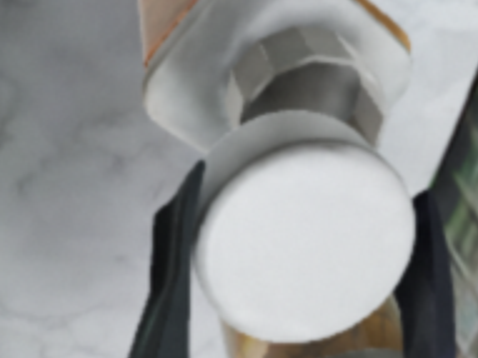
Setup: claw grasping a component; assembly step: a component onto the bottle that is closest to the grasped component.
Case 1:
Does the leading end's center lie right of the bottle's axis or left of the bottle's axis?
Left

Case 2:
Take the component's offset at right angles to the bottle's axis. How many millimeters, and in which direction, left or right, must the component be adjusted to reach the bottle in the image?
12.9 mm, right

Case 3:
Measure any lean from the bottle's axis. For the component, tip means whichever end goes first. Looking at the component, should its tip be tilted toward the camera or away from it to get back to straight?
toward

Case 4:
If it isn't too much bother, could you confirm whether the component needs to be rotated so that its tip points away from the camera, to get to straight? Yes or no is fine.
No
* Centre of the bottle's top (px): (314, 127)
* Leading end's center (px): (284, 207)
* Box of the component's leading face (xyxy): [182, 108, 380, 294]
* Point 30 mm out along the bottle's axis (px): (353, 204)
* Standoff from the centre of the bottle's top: 23.1 mm
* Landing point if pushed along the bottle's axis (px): (262, 147)
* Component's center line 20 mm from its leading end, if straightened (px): (309, 272)
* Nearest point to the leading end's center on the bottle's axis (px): (343, 184)
